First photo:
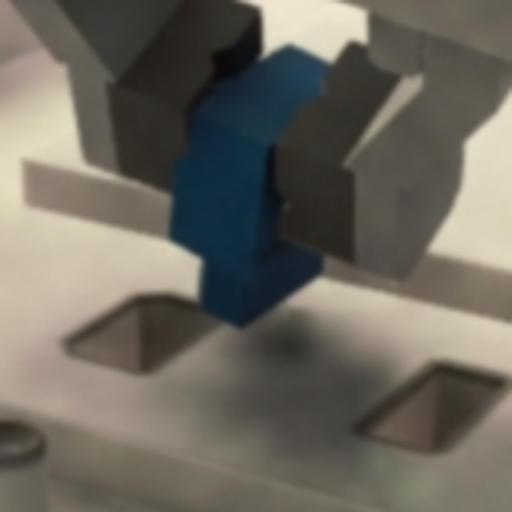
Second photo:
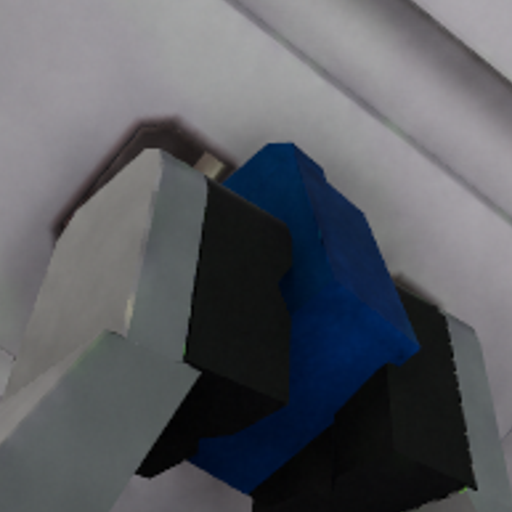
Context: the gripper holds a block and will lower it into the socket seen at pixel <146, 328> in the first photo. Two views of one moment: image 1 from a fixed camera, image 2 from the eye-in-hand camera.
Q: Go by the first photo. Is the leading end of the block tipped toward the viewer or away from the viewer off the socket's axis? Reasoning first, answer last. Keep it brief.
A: If it were straight, the block would be seen about 67° from end-on
It's seen about 57° from end-on
Its rear end leans 67 - 57 = 10° toward the viewer, so its leading end points away from the viewer
Answer: Away

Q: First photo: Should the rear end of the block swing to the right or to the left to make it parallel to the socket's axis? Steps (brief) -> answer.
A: Leading end at [255, 288]
20 mm back along its center line: [274, 139]
If it were straight, that would be at [260, 124]
The difference has a component of 12.9 px to the right
At about 8.91 px/mm, that's 12.9 / 8.91 = 1.4 mm
Its rear end leans asin(1.4 / 20) = 4° that way, so its leading end points to the left
Answer: Left

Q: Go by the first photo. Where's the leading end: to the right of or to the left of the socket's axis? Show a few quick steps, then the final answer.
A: Leading end at [255, 288], socket at [146, 328]
Gap along the axis ≈ 3.6 mm
Pushed straight in, it lands at [254, 316]
Its miss has a component of 108.7 px to the right
Scale that way ≈ 8.54 px/mm
Offset = 108.7 / 8.54 = 12.7 mm
Answer: Right

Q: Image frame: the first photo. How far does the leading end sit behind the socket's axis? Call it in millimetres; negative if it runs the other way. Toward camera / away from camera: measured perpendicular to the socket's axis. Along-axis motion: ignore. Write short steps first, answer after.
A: The first photo: leading end at [255, 288], socket at [146, 328]
The second photo: leading end at [250, 195], socket at [138, 203]
Let g be the gap along the axis, d the offset away from the first photo's camera, and s the offset to the right in the first photo
s ≈ 12.7 mm
In the first photo it looks 4.8 mm out along the axis: 0.91 g + 0.41 d - 0.01 s = 4.8
In the second photo it looks -1.8 mm out along the axis: 0.46 g - 0.89 d + 0.02 s = -1.8
Solving: g = 3.5 mm, d = 4.1 mm
Answer: 4.1

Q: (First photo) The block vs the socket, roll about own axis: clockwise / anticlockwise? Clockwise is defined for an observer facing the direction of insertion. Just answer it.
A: Clockwise

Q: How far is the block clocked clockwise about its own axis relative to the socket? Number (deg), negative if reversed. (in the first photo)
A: 7
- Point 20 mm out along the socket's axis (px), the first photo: [146, 164]
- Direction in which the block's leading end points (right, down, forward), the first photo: [-0.13, 0.77, 0.63]
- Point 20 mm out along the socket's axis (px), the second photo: [124, 307]
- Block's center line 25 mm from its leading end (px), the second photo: [287, 382]
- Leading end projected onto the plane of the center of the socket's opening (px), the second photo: [247, 182]

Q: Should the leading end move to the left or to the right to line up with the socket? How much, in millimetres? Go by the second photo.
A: Left, 13.3 mm

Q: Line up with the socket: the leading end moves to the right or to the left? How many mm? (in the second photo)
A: Left, 13.3 mm
